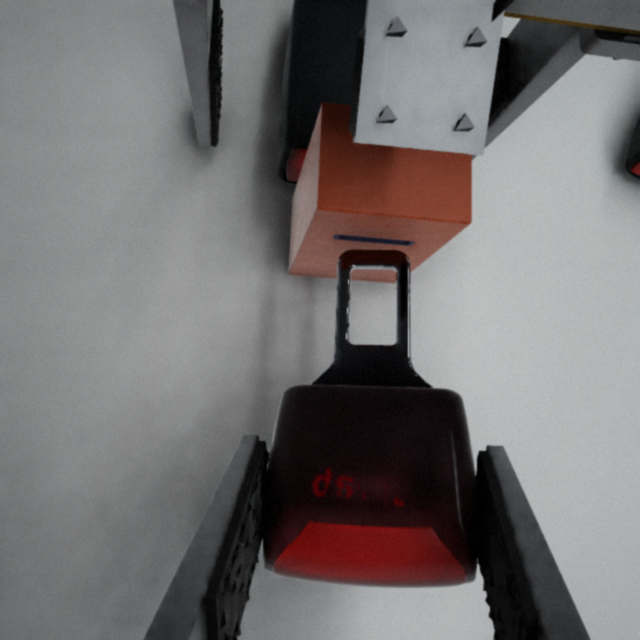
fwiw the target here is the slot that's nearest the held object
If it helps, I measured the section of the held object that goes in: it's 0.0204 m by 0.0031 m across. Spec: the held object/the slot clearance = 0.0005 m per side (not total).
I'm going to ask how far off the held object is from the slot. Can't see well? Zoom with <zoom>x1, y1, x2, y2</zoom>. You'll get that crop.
<zoom>250, 210, 570, 530</zoom>
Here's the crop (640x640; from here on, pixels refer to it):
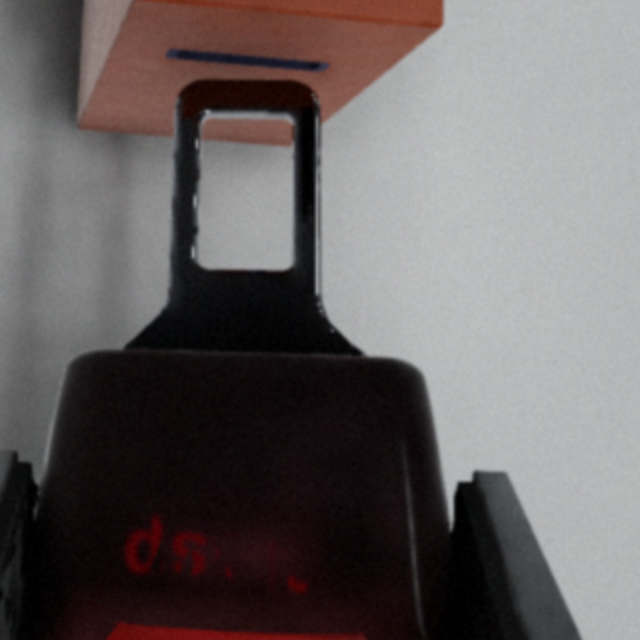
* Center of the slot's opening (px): [247, 60]
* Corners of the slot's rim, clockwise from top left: [178, 49], [322, 63], [314, 71], [173, 58]
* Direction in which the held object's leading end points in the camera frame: [0.05, -0.94, 0.33]
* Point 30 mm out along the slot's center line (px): [241, 263]
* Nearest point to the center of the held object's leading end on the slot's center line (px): [246, 91]
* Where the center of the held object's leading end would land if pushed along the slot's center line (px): [248, 50]
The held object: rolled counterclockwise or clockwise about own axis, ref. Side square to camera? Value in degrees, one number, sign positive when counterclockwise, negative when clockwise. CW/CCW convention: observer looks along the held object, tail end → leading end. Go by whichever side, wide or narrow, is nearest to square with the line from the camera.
-1
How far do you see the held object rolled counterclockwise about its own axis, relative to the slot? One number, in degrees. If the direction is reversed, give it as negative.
13
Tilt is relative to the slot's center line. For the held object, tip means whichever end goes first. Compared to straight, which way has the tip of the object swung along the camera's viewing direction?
Away from the camera
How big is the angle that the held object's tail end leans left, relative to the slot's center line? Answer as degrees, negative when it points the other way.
-1
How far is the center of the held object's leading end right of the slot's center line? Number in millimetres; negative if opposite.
0.1
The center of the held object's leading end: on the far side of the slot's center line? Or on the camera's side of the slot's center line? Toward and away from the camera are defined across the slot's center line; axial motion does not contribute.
Camera's side
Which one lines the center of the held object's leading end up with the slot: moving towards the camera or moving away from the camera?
Away
